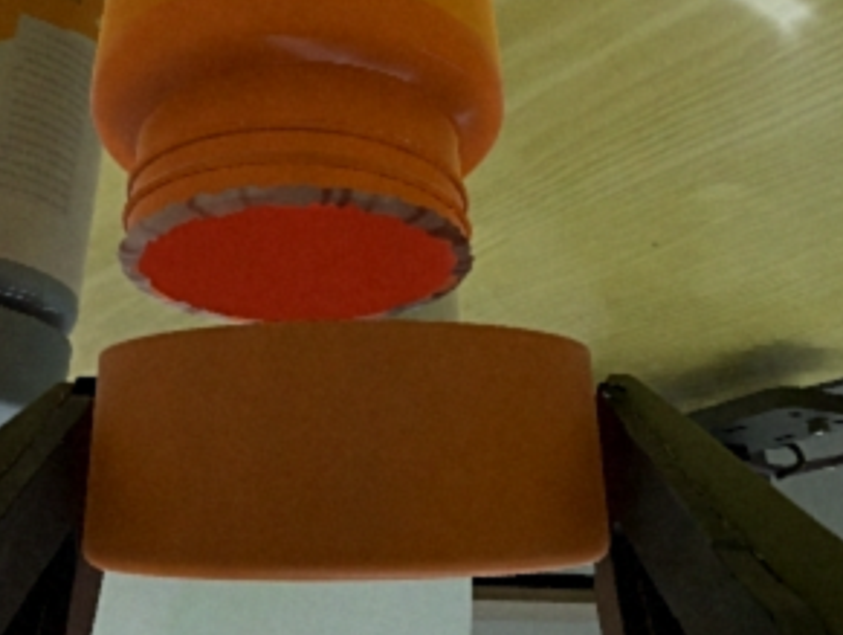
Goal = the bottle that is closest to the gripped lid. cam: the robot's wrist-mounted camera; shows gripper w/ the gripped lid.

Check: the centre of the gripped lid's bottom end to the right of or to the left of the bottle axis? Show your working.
Leading end at [344, 358], bottle at [298, 272]
Gap along the axis ≈ 10.7 mm
Pushed straight on, it lands at [343, 261]
Its miss has a component of 45.4 px to the right
Scale that way ≈ 8.84 px/mm
Offset = 45.4 / 8.84 = 5.1 mm
Answer: Right
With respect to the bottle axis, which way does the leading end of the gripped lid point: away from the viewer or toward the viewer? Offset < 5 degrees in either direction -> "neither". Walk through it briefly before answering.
If it were straight, the gripped lid would be seen about 73° from end-on
It's seen about 83° from end-on
Its tail end leans 83 - 73 = 10° away from the viewer, so its leading end points toward the viewer
Answer: Toward
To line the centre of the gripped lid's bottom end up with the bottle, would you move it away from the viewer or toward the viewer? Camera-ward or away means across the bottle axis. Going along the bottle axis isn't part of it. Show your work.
Leading end at [344, 358], bottle at [298, 272]
Gap along the axis ≈ 10.7 mm
Pushed straight on, it lands at [343, 261]
Its miss has a component of 10.2 px toward the viewer
Scale that way ≈ 3.38 px/mm
Offset = 10.2 / 3.38 = 3.0 mm
Answer: Away
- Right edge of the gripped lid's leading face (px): [581, 356]
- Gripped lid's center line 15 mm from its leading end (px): [346, 517]
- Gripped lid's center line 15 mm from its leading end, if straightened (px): [347, 515]
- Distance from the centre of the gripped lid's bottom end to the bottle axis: 6.0 mm
